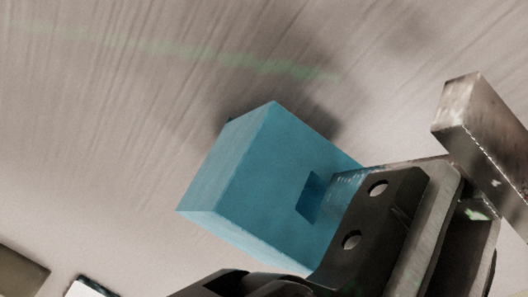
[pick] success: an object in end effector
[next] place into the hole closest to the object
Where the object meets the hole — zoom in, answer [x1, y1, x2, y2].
[280, 130, 380, 230]
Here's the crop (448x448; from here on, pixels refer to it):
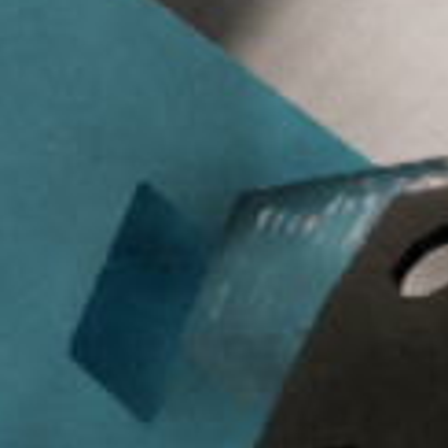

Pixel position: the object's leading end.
[239, 300]

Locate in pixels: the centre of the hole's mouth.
[145, 302]

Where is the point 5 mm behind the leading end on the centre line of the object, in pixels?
[282, 296]

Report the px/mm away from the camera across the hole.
11.2

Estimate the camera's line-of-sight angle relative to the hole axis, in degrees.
31.6°

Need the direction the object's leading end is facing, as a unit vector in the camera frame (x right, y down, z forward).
[-0.50, 0.14, 0.86]

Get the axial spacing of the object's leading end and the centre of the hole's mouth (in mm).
5 mm

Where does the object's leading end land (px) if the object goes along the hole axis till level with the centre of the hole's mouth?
[201, 302]

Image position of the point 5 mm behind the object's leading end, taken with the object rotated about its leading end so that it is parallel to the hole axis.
[278, 298]

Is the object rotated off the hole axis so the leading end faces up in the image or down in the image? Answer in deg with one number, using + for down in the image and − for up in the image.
1.3

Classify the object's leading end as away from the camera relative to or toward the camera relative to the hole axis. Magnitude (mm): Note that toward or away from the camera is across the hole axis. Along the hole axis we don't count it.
away, 5 mm
